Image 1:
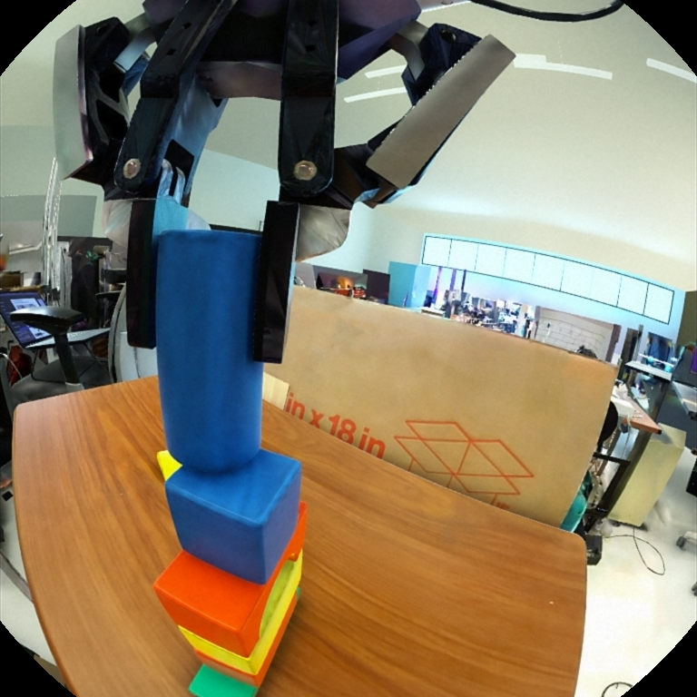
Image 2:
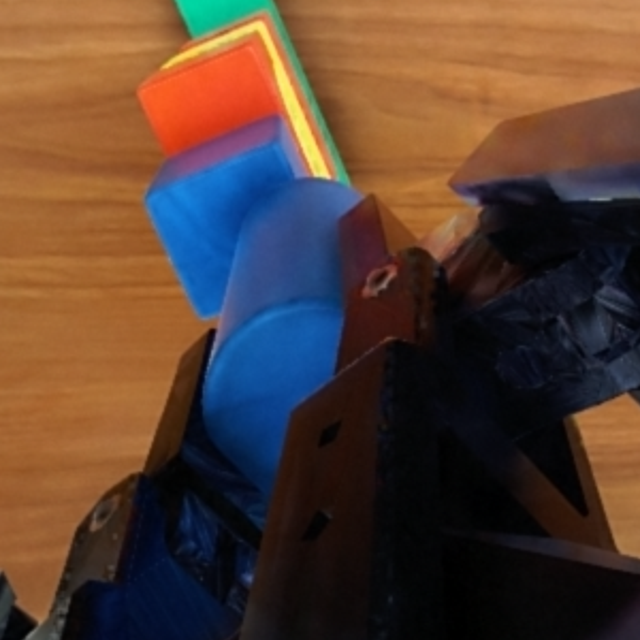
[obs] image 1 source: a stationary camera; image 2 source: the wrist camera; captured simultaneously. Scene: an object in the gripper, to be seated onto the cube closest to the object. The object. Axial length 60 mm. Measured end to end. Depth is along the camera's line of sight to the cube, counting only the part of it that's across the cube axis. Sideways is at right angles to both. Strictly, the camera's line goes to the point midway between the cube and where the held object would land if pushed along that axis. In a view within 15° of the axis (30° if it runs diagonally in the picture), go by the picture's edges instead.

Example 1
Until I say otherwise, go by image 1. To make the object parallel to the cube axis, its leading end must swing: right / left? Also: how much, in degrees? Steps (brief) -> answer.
Leading end at (213, 441)
50 mm back along its center line: (213, 273)
If it were straight, that would be at (214, 273)
The difference has a component of 0.4 px left
At about 3.79 px/mm, that's 0.4 / 3.79 = 0.1 mm
Its rear end leans asin(0.1 / 50) = 0° that way
Answer: 0 degrees
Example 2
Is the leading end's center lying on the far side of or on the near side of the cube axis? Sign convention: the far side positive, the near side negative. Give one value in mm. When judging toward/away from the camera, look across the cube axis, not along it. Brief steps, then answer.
Image 1: leading end at (213, 441), cube at (234, 471)
Image 2: leading end at (313, 248), cube at (238, 234)
Let g be the gap along the axis, d the offset away from image 1's camera, and s the offset to the right in image 1
s ≈ -5.6 mm
In image 1 it looks 9.2 mm out along the axis: 0.77 g + 0.63 d + 0.03 s = 9.2
In image 2 it looks 15.1 mm across the axis (right is positive): 0.94 d - 0.35 s = 15.1
Solving: g = 0.7 mm, d = 14.0 mm
Answer: 14.0
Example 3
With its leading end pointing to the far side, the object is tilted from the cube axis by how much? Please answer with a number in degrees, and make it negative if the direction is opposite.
1
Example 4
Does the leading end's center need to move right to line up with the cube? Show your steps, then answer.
Leading end at (213, 441), cube at (234, 471)
Gap along the axis ≈ 0.7 mm
Pushed straight on, it lands at (213, 443)
Its miss has a component of 18.8 px left
Scale that way ≈ 3.35 px/mm
Offset = 18.8 / 3.35 = 5.6 mm
Answer: Yes
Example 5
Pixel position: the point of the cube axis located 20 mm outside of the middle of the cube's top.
(232, 407)
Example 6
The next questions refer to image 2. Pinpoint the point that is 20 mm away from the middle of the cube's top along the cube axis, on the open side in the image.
(230, 273)
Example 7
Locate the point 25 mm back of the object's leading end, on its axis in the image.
(312, 298)
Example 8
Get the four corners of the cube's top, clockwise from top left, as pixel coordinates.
(137, 197), (278, 139), (336, 270), (200, 325)
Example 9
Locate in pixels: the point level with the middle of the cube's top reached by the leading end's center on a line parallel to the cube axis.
(312, 247)
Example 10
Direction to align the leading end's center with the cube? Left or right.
Left
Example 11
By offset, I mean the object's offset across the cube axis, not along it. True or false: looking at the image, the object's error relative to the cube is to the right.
True
